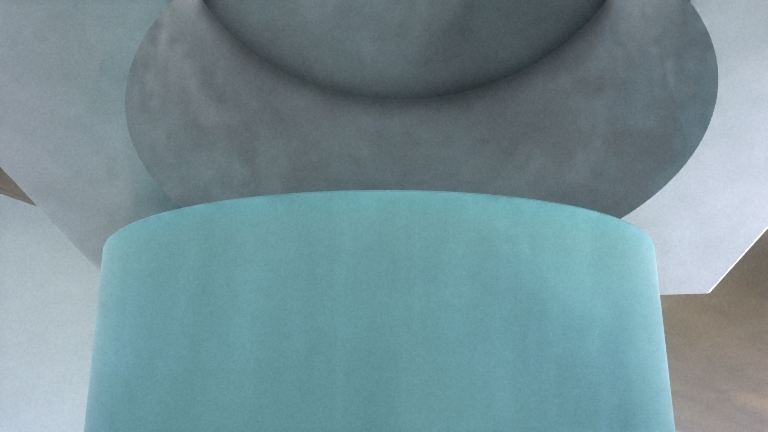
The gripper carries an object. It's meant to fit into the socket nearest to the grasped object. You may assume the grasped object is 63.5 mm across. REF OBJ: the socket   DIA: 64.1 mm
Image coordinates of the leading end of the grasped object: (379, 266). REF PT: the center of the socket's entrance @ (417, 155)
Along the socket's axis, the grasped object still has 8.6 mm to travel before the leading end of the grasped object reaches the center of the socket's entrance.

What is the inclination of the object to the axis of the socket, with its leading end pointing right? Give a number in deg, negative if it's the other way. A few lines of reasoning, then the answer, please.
Leading end at (379, 266)
10 mm back along its center line: (379, 348)
If it were straight, that would be at (380, 343)
The difference has a component of 1.4 px left
At about 8.47 px/mm, that's 1.4 / 8.47 = 0.2 mm
Its back end leans asin(0.2 / 10) = 1° that way, so its leading end points right
=> +1

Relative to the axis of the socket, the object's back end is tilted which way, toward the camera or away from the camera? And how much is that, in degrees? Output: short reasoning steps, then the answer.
If it were straight, the object would be seen about 64° from end-on
It's seen about 79° from end-on
Its back end leans 79 - 64 = 15° away from the camera, so its leading end points toward the camera
=> away, 15 degrees

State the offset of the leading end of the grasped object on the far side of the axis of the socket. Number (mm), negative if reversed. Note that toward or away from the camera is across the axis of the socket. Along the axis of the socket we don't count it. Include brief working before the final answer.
Leading end at (379, 266), socket at (417, 155)
Gap along the axis ≈ 8.6 mm
Pushed straight in, it lands at (378, 206)
Its miss has a component of 50.2 px away from the camera
Scale that way ≈ 4.44 px/mm
Offset = 50.2 / 4.44 = 11.3 mm
=> +11.3

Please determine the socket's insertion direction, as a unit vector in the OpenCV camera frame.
[-0.01, -0.86, 0.50]

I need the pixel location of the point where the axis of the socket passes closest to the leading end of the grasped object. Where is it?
(420, 219)
